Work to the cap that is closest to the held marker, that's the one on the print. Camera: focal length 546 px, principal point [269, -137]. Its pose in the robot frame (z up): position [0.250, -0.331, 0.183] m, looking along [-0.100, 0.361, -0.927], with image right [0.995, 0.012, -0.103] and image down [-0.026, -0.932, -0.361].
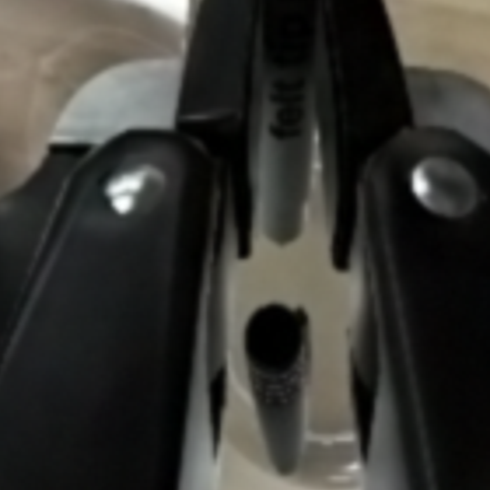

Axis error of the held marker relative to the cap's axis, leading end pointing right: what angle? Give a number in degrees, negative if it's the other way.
-4.4
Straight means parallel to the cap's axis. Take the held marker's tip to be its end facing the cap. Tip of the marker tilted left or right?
Left
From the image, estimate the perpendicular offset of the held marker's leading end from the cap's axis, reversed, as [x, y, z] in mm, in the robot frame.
[-3.0, -1.5, 1.5]
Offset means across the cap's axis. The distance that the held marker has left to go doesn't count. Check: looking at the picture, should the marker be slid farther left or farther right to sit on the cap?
Farther left
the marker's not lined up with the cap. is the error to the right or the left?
to the right
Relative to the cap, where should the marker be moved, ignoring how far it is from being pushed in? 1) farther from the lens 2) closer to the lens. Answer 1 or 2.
2
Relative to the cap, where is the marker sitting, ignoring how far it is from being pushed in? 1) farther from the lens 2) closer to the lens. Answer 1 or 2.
1
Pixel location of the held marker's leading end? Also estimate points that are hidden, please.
[281, 243]
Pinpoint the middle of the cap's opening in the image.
[273, 335]
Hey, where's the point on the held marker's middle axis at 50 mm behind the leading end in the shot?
[287, 34]
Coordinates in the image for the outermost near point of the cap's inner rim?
[276, 367]
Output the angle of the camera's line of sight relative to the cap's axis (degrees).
26.2 deg
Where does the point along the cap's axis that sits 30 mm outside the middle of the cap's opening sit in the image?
[263, 242]
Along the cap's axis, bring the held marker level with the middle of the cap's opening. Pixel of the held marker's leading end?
[288, 324]
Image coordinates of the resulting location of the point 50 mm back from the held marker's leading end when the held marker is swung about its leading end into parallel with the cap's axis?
[263, 38]
